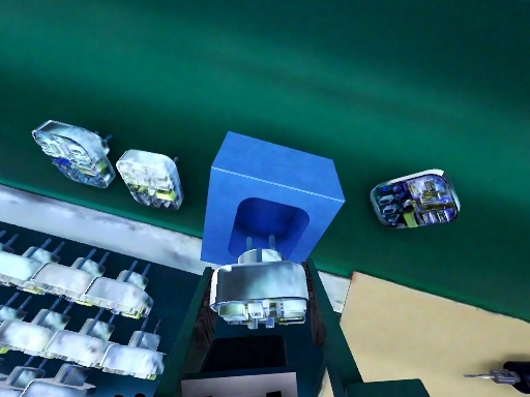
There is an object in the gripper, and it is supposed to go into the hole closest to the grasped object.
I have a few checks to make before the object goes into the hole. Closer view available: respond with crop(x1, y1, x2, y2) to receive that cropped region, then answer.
crop(170, 150, 390, 370)
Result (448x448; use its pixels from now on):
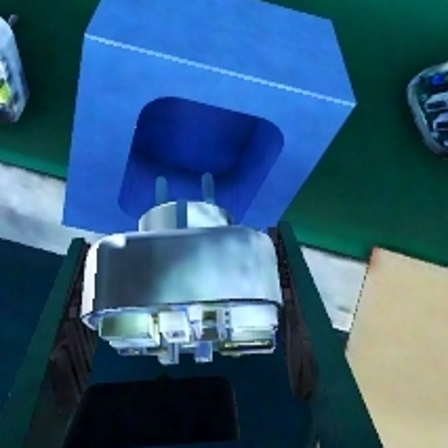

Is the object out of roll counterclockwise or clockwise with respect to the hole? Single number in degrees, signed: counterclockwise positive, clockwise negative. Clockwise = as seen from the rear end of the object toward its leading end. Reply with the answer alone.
19

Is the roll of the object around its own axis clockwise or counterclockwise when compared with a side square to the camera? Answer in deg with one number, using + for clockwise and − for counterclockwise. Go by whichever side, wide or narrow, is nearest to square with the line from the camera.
-4

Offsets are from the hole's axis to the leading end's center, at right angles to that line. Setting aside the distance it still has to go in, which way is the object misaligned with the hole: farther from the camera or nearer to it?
Nearer

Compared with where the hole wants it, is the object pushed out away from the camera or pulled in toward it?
Pulled in

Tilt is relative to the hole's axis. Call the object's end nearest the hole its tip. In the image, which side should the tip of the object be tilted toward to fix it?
Right

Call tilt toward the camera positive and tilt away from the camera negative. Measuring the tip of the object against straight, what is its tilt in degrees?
+12°

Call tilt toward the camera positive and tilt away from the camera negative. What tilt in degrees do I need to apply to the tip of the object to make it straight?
-12°

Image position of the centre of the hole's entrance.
[194, 176]

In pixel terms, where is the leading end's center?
[184, 175]

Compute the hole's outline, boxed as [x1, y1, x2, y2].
[113, 88, 295, 240]

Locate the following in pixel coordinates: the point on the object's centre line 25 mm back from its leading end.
[186, 234]

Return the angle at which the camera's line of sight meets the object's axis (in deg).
62

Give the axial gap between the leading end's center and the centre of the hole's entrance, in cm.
0.4

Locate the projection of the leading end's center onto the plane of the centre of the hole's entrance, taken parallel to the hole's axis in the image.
[185, 167]

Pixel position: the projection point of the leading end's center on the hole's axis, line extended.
[193, 183]

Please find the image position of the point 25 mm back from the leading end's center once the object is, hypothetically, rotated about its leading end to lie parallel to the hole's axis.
[177, 227]
